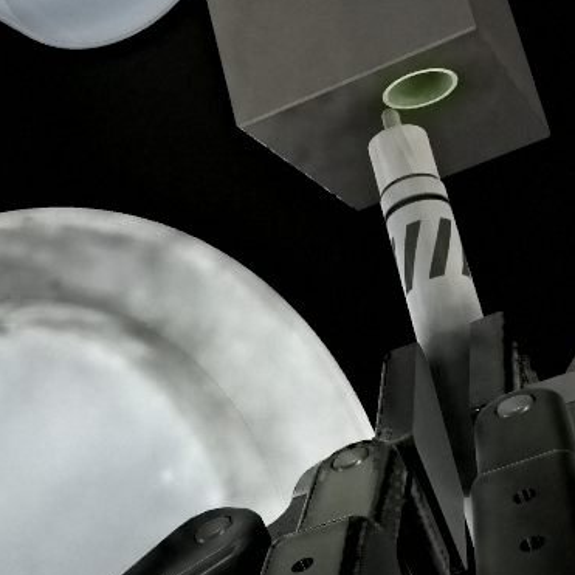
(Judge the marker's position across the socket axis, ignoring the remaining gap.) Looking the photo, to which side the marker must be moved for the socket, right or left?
Right

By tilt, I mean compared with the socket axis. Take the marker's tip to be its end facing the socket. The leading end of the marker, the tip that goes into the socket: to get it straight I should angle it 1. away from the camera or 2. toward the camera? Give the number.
2
